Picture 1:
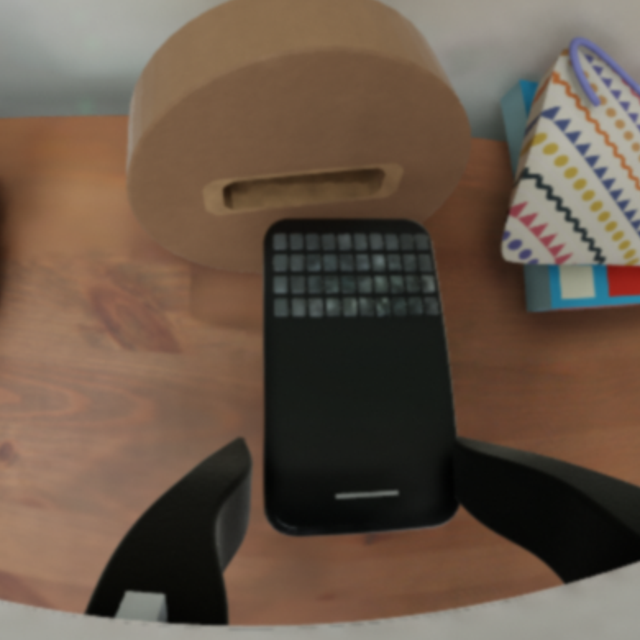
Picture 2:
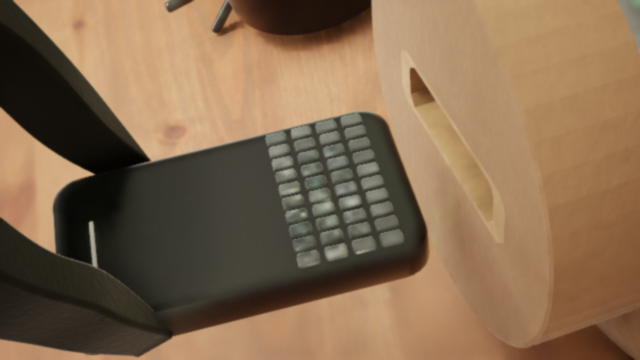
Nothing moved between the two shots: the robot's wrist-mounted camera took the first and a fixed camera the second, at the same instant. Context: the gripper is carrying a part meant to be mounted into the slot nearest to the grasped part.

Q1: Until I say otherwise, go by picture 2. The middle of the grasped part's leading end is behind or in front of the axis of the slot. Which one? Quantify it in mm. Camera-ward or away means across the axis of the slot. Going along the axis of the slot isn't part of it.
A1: in front, 8.0 mm

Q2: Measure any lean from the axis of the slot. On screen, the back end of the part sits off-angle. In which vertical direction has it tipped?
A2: Up

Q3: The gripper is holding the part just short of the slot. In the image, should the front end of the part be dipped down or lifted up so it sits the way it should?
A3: up

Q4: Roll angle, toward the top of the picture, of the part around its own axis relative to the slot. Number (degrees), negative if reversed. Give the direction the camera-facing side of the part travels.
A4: 0.0

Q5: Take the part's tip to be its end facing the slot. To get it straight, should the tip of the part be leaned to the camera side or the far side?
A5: Lean it 7.1° to the far side.

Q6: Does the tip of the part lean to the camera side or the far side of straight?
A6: It leans to the camera side, by 7.1°.

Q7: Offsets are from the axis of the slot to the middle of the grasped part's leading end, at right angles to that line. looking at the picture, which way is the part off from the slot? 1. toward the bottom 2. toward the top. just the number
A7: 1

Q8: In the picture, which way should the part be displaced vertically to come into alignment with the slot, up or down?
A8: Up
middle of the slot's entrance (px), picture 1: (305, 188)
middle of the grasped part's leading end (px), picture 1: (346, 224)
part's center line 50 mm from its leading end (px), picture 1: (356, 366)
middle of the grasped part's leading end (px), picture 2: (408, 183)
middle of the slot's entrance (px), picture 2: (449, 141)
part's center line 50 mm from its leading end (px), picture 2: (236, 226)
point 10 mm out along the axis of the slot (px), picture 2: (417, 151)
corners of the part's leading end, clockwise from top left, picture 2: (385, 110), (431, 232), (433, 261), (388, 140)
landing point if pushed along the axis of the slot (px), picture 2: (465, 165)
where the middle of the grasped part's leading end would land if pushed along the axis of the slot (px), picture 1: (335, 185)

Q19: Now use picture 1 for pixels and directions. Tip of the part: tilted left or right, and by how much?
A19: Right by 7.9°

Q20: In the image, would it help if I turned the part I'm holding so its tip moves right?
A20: No
